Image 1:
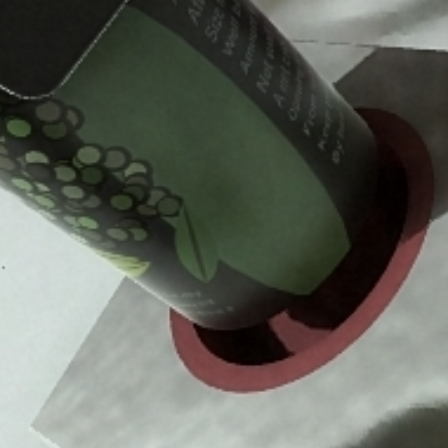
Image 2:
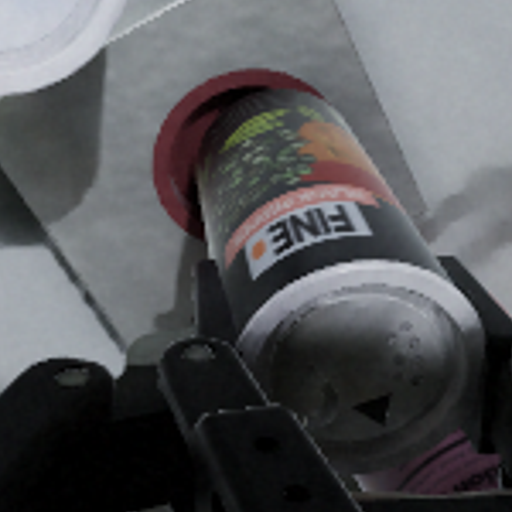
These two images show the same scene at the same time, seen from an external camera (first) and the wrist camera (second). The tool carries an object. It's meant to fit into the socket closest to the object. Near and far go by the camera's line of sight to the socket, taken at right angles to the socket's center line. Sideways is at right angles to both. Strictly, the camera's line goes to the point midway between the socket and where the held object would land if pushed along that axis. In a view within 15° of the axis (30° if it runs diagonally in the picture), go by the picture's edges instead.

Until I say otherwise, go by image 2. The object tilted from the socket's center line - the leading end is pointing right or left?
right

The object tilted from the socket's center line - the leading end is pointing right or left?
right

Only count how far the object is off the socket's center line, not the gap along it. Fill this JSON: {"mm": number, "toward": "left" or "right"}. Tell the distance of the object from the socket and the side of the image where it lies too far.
{"mm": 6.0, "toward": "right"}

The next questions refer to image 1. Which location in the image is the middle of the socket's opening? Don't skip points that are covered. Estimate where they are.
(292, 242)

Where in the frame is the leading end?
(268, 212)

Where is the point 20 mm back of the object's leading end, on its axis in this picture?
(183, 140)

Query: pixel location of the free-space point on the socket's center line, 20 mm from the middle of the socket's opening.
(206, 170)

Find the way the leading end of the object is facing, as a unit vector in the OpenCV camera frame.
[0.56, 0.47, 0.68]

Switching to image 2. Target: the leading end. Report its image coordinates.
(275, 165)

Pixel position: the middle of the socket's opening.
(249, 163)

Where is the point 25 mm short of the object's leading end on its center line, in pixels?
(292, 208)

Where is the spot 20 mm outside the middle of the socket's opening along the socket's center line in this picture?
(262, 196)

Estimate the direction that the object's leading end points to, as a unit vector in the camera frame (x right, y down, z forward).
[-0.06, -0.43, 0.90]

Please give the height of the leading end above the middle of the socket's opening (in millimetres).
2.6

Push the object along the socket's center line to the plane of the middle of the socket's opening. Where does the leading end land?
(273, 161)

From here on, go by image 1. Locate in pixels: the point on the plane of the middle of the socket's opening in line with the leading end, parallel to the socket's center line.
(278, 221)

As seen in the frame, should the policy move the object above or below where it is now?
Below

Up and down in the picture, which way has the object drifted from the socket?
Up
